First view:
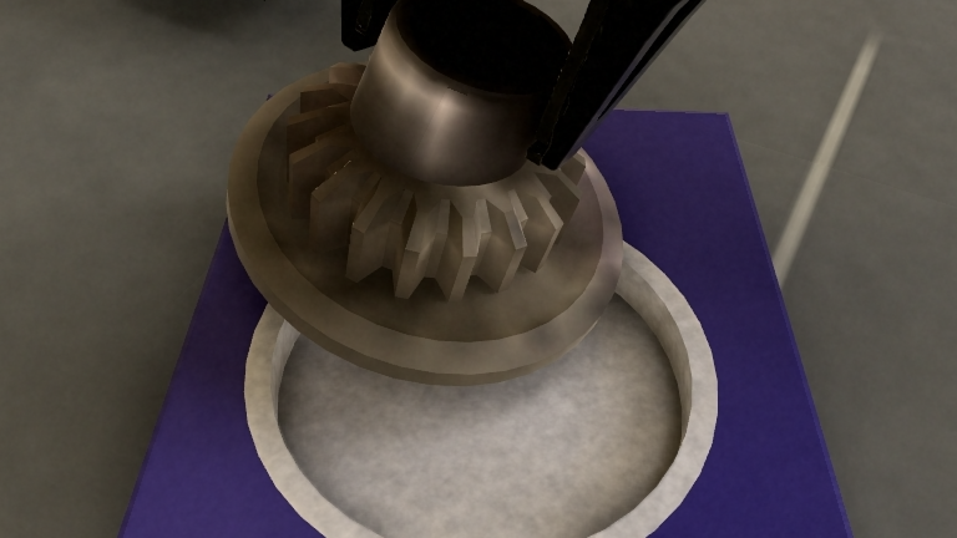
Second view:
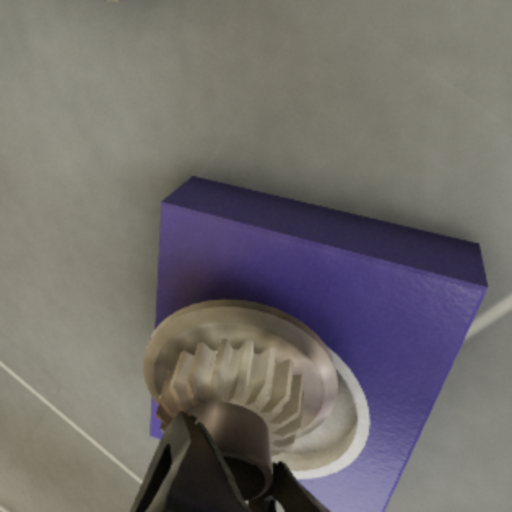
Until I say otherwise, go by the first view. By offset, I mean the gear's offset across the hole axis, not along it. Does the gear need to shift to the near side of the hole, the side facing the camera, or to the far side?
near
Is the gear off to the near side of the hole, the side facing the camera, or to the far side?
far
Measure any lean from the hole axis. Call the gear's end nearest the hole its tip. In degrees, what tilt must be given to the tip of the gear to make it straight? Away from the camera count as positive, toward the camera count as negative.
-5°
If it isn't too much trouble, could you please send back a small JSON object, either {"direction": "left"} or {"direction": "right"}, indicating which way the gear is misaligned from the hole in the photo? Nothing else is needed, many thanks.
{"direction": "left"}
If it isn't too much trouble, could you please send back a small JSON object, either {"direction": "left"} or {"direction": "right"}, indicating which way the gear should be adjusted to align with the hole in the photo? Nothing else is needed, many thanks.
{"direction": "right"}
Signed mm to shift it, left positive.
-11 mm
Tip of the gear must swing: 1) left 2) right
2
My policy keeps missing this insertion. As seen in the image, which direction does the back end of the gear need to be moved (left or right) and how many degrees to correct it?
Left, 13 degrees
